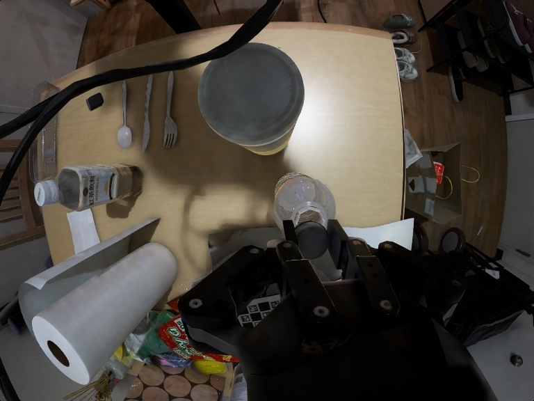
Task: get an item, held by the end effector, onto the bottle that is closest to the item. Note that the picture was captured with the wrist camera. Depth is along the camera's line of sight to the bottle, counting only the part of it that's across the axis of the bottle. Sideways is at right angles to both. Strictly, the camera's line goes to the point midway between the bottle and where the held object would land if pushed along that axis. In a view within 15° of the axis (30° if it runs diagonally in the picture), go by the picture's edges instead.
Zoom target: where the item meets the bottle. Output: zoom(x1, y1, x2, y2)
zoom(270, 180, 370, 280)
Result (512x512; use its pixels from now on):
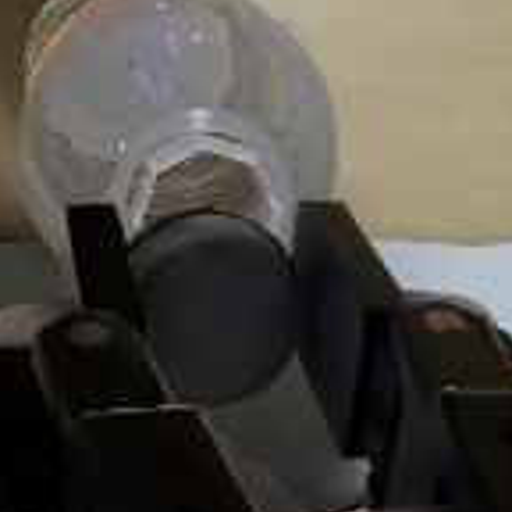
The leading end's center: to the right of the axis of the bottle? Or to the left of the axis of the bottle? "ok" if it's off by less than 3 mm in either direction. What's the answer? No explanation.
Left
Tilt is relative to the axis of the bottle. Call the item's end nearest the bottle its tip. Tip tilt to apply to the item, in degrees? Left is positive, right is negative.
-5°
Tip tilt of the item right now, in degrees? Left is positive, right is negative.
+5°
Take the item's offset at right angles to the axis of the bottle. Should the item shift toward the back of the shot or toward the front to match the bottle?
Toward the front
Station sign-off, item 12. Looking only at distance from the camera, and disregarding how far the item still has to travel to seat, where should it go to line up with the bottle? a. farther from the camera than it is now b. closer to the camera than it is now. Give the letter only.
b
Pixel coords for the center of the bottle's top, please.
[208, 216]
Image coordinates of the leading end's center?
[201, 306]
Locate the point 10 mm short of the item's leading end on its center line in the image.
[213, 322]
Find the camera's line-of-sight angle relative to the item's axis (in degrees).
17 deg
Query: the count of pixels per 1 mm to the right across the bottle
6.2
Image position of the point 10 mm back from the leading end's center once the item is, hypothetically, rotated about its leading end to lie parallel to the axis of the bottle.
[210, 329]
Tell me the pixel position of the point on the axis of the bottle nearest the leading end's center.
[223, 246]
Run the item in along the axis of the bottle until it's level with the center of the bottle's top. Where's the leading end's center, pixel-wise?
[187, 271]
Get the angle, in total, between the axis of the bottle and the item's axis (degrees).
7 deg
